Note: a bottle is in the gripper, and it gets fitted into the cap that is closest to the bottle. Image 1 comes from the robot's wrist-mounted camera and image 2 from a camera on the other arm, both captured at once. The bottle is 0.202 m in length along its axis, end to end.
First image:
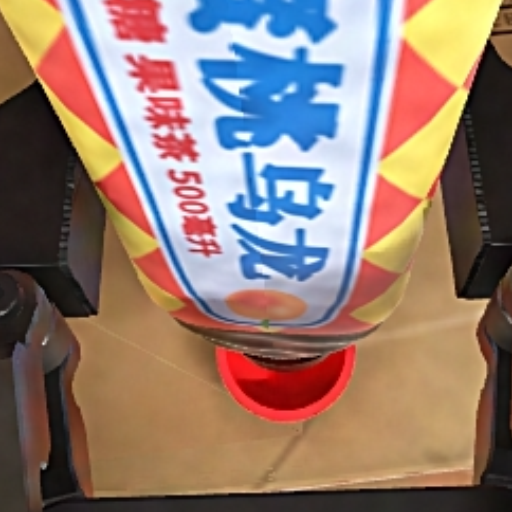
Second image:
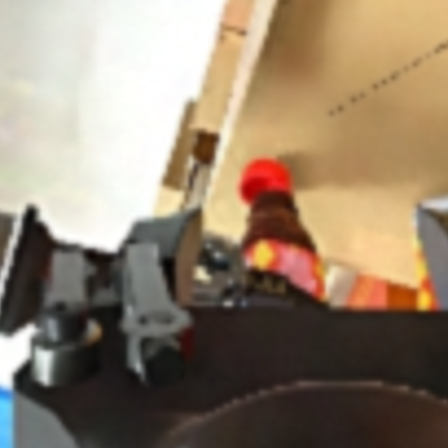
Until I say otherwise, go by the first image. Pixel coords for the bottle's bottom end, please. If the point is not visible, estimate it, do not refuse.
[285, 312]

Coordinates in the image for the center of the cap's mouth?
[285, 348]

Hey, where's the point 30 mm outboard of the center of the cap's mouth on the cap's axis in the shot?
[286, 329]

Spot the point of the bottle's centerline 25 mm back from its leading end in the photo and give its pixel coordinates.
[283, 278]

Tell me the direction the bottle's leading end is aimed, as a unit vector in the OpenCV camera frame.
[0.03, 0.47, 0.88]

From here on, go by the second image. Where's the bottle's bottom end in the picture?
[273, 204]

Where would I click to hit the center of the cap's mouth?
[264, 192]

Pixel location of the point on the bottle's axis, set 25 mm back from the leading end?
[274, 229]

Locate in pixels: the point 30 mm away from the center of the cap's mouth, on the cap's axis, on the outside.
[259, 221]

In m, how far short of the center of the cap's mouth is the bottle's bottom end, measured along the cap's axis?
Can't tell exactly at this size: about 0.0000 to 0.0570 m. A closer look would help.

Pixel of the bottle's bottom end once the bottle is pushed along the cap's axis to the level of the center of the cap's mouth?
[274, 196]

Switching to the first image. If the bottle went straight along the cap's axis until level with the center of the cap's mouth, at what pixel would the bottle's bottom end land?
[285, 318]

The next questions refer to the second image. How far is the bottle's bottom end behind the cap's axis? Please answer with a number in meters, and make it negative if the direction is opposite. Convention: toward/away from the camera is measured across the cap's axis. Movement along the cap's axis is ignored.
+0.0024

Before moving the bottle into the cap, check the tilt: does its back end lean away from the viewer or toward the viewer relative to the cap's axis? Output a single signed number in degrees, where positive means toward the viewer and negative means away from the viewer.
-1

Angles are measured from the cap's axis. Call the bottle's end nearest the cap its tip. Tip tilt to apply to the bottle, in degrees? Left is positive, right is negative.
-9°

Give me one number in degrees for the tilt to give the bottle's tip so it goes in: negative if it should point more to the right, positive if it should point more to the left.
-9°

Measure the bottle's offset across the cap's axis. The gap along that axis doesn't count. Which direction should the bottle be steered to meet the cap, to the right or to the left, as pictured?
It should be steered to the left.

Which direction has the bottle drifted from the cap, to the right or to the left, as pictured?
It has drifted to the right.

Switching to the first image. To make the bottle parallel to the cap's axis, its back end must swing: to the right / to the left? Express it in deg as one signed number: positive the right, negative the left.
+1
